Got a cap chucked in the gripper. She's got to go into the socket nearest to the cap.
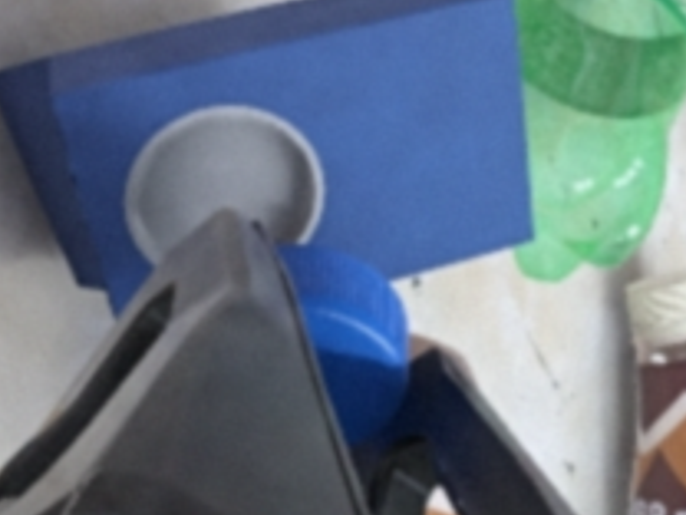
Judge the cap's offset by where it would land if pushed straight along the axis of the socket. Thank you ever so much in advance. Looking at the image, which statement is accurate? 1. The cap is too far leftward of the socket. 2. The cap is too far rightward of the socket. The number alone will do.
2
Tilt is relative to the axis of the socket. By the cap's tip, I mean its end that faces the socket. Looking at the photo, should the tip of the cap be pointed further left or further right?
It should be pointed further left.
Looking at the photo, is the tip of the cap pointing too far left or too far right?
It's pointing too far right.
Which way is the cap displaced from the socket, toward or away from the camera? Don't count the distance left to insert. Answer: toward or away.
away
